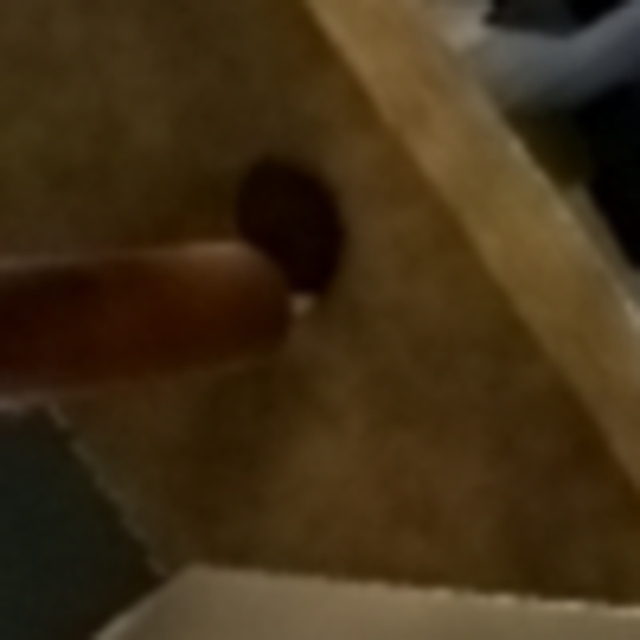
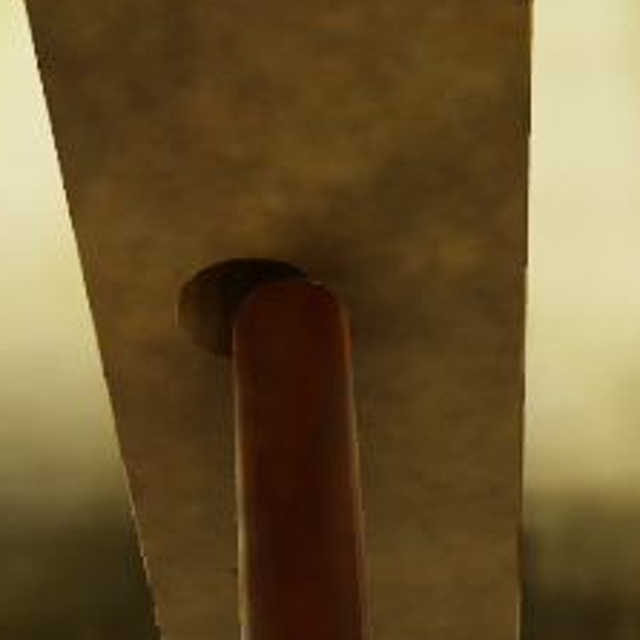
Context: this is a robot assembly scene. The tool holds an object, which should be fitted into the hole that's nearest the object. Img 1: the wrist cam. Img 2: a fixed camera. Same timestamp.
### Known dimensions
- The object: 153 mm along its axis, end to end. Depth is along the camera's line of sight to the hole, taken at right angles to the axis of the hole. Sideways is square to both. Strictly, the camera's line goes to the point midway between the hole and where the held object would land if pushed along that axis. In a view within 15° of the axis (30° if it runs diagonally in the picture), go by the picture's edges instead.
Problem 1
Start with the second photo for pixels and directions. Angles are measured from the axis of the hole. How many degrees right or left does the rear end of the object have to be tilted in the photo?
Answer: 3° left.
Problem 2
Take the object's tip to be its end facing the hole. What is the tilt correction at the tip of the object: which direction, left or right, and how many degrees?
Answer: Right, 3°
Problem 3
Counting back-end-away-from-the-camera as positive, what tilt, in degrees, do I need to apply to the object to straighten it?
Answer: -7 degrees
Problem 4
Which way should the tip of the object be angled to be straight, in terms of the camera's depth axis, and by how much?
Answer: Away from the camera, 7°
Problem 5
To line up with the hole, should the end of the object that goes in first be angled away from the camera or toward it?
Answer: away
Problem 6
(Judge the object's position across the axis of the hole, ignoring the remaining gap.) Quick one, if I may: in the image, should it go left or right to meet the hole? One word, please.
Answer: left
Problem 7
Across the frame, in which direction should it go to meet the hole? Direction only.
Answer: left
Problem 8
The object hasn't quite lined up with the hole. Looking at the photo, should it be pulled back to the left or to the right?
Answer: It should be pulled back to the left.
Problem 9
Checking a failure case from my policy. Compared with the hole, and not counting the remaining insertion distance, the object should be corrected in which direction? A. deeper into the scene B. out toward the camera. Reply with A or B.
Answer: A
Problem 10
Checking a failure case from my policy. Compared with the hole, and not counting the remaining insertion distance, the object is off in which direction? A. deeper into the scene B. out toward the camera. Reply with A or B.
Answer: B
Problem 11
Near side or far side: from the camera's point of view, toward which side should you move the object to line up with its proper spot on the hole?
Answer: Far side
